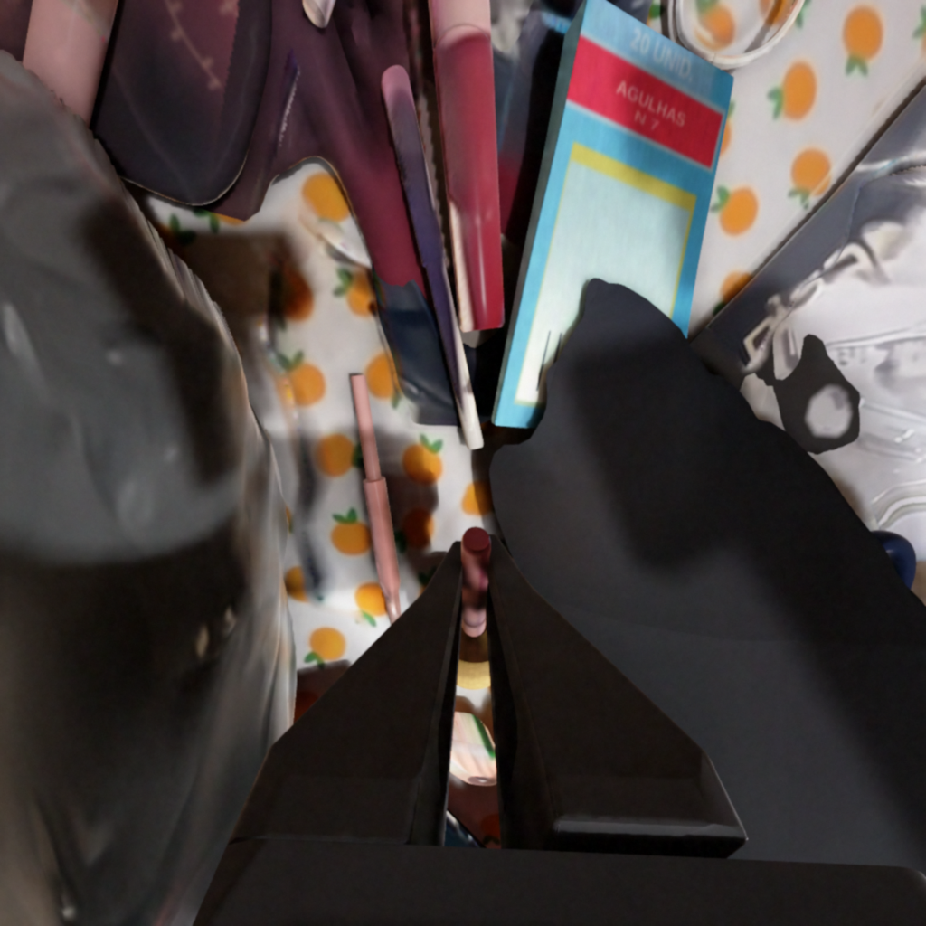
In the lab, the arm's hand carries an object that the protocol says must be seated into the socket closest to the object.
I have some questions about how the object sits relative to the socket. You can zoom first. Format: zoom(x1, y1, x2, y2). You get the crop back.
zoom(420, 540, 560, 680)
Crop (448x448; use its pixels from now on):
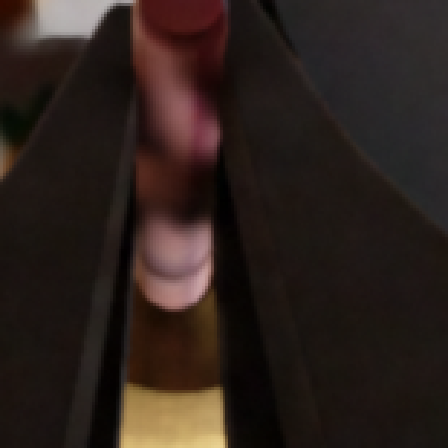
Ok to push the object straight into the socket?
No. Shift the object 5 mm away from the viewer. Then guide it straight in.
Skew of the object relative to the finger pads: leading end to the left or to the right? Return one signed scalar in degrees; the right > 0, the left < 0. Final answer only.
0
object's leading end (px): [171, 266]
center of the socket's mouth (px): [175, 257]
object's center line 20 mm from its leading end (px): [176, 163]
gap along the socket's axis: 6 mm
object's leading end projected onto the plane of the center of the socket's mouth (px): [169, 297]
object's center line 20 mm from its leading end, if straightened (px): [178, 159]
